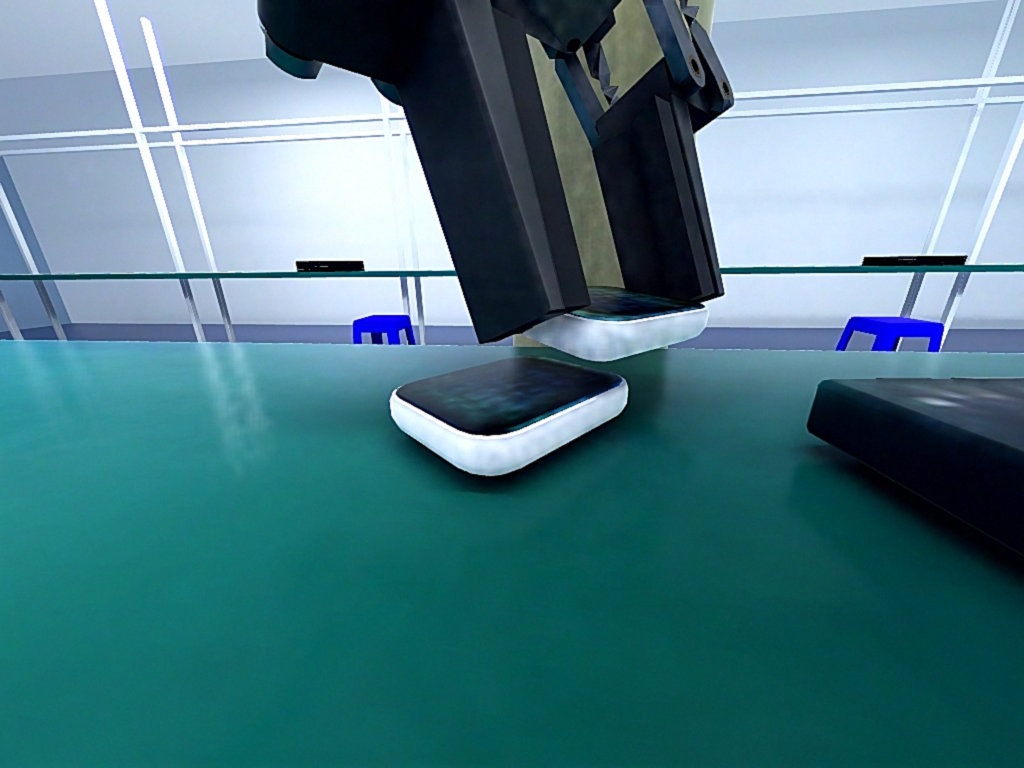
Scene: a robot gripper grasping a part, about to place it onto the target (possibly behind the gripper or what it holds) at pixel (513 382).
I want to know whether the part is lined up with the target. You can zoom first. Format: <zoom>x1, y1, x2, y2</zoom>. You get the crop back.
<zoom>260, 80, 860, 680</zoom>
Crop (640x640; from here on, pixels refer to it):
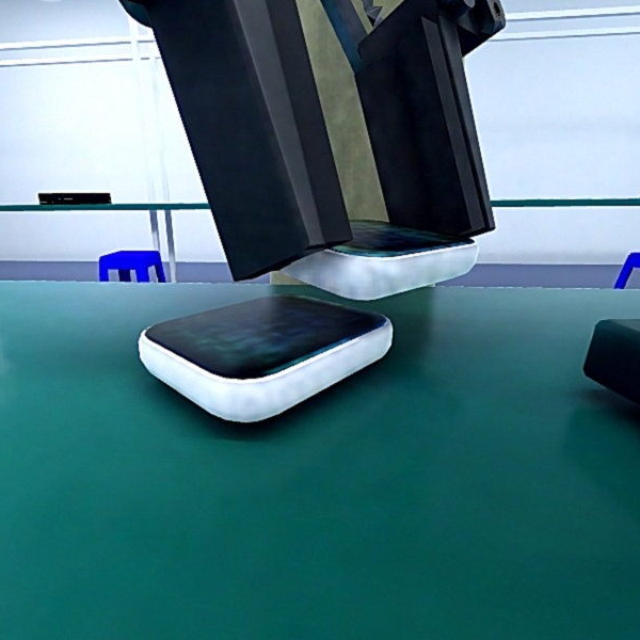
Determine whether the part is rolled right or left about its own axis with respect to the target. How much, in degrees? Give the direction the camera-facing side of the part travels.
left, 5°
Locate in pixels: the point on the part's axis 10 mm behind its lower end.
(368, 235)
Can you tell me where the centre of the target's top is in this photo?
(270, 322)
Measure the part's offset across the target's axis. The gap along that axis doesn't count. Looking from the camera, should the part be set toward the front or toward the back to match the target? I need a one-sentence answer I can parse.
It should be set toward the front.
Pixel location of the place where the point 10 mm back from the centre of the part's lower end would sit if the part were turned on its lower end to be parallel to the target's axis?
(364, 234)
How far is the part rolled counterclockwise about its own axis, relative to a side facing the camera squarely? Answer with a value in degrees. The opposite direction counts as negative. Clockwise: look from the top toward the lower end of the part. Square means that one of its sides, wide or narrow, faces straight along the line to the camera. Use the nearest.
-36
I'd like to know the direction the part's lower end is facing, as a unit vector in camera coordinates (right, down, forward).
[-0.06, 0.92, 0.40]
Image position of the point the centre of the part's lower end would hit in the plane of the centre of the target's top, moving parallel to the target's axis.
(360, 300)
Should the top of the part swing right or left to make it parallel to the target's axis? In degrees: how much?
left, 5°
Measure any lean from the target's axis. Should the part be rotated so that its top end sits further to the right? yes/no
no
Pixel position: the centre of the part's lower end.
(362, 275)
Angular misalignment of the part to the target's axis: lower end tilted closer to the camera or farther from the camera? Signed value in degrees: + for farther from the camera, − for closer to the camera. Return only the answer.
4
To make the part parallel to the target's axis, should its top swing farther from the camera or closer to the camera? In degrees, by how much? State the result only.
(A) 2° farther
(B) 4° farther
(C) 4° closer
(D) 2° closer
B
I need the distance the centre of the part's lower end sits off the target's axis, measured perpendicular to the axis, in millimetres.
29 mm
